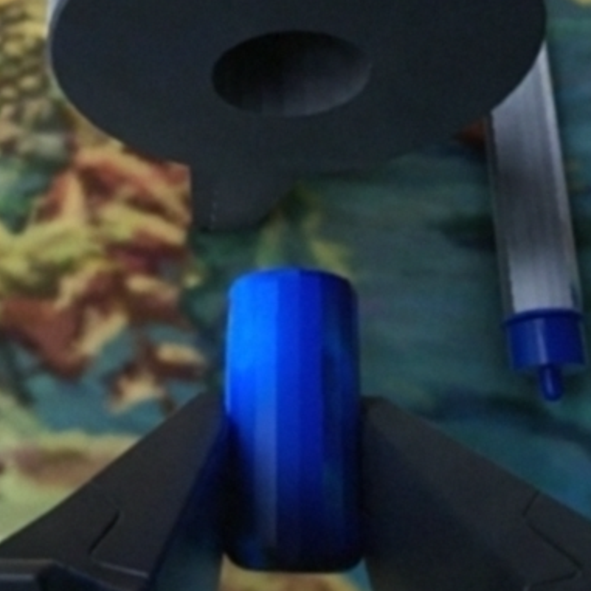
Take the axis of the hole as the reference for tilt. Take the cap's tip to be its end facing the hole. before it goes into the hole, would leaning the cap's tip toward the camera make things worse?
no
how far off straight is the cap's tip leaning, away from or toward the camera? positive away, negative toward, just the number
+2.0°
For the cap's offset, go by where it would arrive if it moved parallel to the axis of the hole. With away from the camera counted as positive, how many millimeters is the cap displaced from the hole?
7.6 mm
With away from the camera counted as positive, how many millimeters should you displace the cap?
-7.6 mm
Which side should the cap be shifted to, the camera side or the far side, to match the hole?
The camera side, 7.6 mm.
